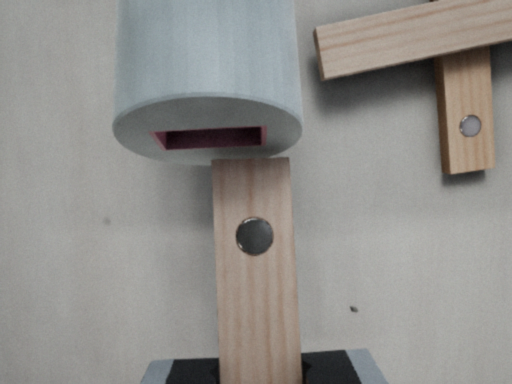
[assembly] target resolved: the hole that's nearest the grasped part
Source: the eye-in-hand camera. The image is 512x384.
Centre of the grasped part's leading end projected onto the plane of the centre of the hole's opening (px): (249, 152)
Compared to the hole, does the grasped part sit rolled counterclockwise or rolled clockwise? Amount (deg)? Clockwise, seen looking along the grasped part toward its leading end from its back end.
Clockwise, 5.4 degrees
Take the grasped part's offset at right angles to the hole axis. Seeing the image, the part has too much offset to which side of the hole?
The right
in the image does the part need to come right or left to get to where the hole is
left
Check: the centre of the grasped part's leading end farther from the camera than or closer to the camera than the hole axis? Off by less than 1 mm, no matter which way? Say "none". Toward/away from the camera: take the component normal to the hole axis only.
Farther
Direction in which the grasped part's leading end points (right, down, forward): [-0.05, -0.99, 0.10]
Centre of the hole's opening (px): (210, 138)
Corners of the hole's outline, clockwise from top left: (153, 131), (261, 126), (261, 145), (166, 149)
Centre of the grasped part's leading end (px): (249, 160)
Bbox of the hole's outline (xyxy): [153, 126, 261, 149]
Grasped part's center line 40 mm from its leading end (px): (259, 338)
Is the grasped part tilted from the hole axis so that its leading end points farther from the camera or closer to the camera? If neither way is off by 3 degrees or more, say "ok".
Closer
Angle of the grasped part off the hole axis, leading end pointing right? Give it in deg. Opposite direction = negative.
-0.6
